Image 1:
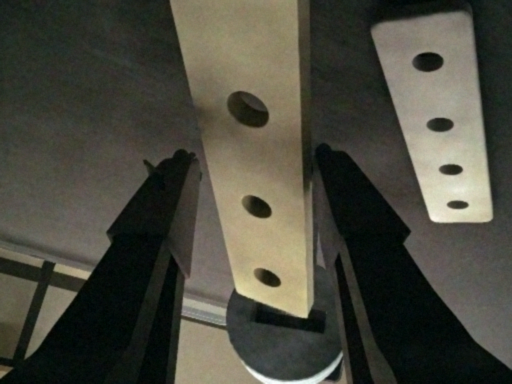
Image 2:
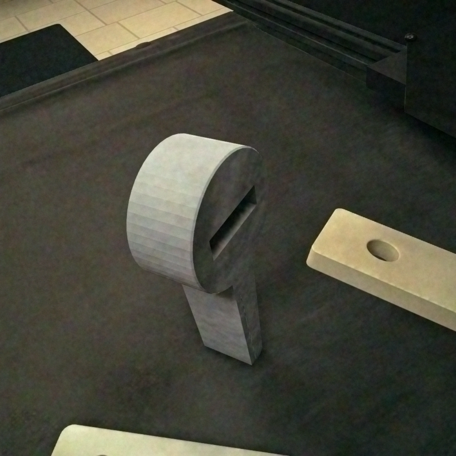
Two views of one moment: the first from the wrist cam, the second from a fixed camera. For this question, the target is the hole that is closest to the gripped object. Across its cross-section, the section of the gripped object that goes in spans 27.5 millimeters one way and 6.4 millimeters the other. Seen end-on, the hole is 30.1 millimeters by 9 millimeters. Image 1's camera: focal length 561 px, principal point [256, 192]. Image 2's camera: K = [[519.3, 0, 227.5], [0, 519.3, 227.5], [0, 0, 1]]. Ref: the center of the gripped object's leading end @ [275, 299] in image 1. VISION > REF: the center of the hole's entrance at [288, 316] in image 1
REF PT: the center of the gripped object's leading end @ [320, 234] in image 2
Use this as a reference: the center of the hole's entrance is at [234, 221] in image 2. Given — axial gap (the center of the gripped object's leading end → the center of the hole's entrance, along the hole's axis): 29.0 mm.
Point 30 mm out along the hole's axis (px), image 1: [285, 296]
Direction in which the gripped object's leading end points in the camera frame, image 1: [0.08, 0.65, 0.76]
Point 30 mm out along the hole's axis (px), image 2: [319, 245]
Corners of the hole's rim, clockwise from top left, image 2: [254, 184], [256, 204], [213, 261], [209, 241]
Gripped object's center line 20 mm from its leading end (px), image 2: [382, 260]
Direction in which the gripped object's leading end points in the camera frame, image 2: [-0.89, -0.39, 0.24]
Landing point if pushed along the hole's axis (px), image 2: [239, 212]
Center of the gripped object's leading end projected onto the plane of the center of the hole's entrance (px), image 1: [279, 318]

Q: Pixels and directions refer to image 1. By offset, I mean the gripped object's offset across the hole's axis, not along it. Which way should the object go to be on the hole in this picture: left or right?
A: right

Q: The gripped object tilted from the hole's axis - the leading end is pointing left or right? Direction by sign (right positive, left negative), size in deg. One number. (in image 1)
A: 0

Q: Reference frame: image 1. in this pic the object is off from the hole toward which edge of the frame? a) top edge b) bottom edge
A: b

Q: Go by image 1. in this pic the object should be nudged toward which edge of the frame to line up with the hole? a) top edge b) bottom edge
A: a

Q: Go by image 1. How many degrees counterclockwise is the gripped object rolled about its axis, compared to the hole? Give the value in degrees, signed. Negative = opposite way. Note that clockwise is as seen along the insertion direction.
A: -13

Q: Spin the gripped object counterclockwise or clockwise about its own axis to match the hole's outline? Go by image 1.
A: Counterclockwise

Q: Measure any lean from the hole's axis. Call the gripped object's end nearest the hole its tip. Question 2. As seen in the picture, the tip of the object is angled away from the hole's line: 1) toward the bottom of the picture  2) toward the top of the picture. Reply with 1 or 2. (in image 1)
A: 1

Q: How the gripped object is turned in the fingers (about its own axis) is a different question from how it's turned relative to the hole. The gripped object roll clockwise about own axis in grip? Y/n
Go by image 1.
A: Yes
